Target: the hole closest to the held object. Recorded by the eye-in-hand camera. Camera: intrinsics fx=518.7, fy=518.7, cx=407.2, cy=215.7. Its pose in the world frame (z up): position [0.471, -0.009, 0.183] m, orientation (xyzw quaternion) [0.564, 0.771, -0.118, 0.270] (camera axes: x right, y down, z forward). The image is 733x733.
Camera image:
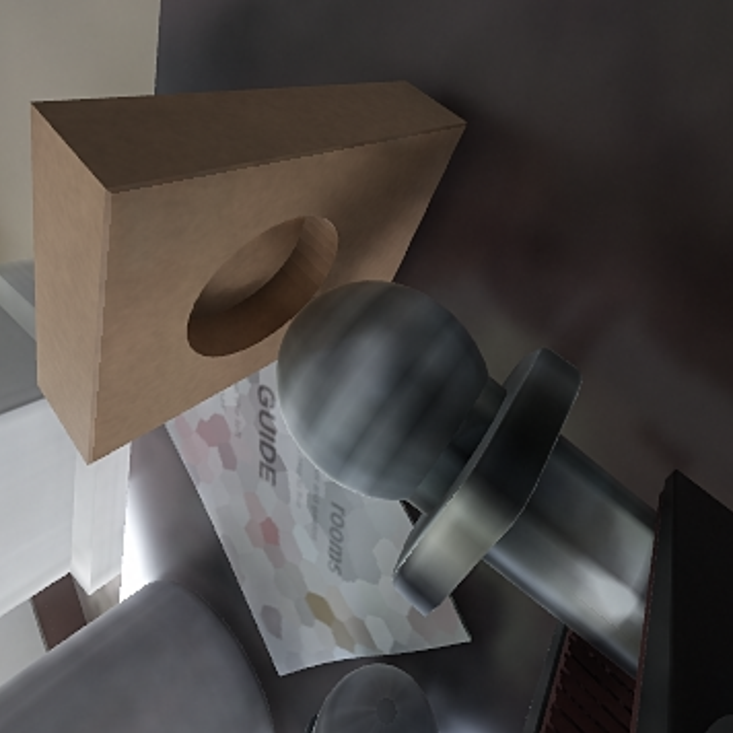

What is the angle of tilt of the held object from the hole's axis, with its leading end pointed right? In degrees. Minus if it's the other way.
-7
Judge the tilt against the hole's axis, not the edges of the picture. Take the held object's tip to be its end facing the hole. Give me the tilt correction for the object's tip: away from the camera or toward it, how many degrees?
Away from the camera, 7°
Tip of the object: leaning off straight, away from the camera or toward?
Toward
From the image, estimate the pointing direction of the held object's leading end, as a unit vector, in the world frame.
[-0.27, -0.95, 0.17]
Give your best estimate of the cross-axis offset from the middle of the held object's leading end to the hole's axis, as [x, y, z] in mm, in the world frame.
[-5.6, 1.6, 7.0]
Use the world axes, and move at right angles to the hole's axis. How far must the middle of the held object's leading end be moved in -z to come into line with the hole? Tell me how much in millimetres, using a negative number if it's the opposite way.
-7.0
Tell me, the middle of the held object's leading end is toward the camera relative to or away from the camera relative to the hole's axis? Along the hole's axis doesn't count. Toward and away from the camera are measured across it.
Away
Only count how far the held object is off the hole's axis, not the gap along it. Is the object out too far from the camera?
Yes
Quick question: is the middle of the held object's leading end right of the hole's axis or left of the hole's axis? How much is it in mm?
0.6 mm right
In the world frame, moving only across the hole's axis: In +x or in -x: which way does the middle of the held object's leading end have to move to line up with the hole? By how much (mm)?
5.6 mm -x
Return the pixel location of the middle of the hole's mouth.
(270, 288)
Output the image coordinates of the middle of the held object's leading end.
(300, 317)
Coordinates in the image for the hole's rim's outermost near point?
(235, 252)
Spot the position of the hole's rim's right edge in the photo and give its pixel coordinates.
(335, 228)
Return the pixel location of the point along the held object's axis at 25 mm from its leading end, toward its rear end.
(367, 370)
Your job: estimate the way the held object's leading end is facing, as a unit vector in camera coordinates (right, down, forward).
[-0.80, -0.55, 0.25]
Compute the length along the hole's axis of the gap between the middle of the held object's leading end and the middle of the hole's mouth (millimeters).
9.1
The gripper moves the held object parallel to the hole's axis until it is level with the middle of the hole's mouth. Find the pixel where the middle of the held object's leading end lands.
(281, 297)
